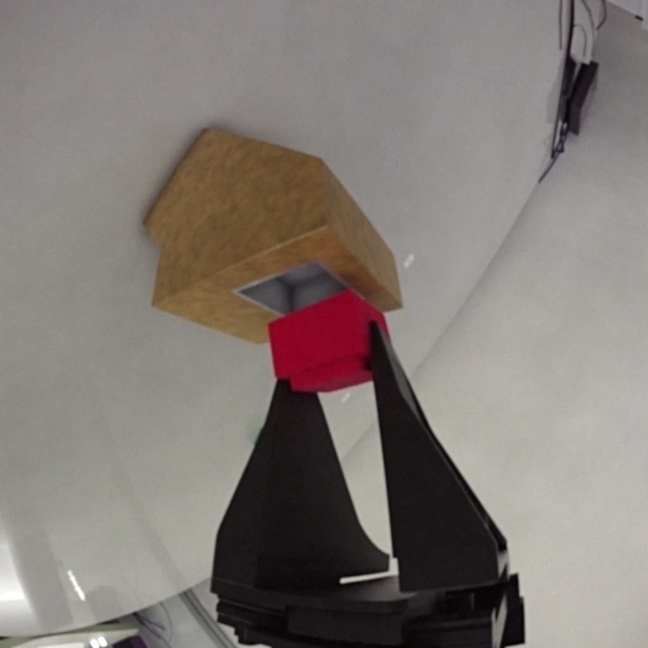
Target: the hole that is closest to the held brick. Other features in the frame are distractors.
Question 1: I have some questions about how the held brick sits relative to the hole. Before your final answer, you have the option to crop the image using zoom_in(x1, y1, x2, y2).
zoom_in(170, 200, 460, 490)
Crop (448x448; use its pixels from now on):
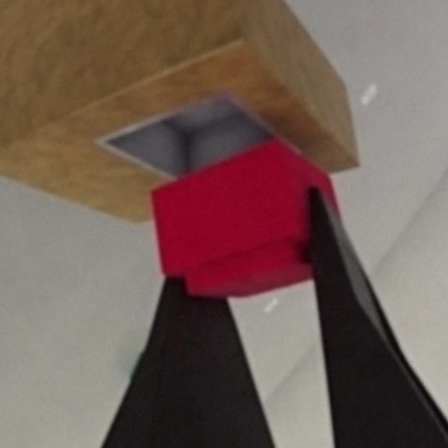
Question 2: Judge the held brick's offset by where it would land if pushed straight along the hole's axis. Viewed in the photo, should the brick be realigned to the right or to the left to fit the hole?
Left
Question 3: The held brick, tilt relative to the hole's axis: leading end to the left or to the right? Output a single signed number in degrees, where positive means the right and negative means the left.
-6.8
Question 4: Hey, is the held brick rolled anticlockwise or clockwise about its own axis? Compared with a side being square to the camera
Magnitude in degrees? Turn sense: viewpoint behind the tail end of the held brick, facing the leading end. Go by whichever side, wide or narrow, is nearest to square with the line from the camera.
Anticlockwise, 25.0°
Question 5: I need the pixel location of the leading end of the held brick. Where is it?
(246, 183)
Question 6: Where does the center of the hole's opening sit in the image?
(201, 146)
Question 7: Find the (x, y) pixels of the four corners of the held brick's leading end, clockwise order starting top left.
(149, 190), (277, 137), (331, 177), (223, 216)
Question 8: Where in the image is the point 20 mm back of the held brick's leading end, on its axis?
(262, 266)
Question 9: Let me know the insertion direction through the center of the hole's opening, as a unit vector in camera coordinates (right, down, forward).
[-0.06, -0.94, 0.35]
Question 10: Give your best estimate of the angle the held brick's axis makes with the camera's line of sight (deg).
69.2°
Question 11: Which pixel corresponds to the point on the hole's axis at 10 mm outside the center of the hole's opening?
(203, 186)
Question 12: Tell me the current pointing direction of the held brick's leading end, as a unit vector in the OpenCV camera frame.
[-0.18, -0.92, 0.34]
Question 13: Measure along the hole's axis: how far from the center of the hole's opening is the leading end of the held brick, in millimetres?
10 mm
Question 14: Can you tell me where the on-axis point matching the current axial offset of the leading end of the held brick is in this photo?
(202, 184)
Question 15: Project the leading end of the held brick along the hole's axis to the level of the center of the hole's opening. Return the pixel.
(243, 146)
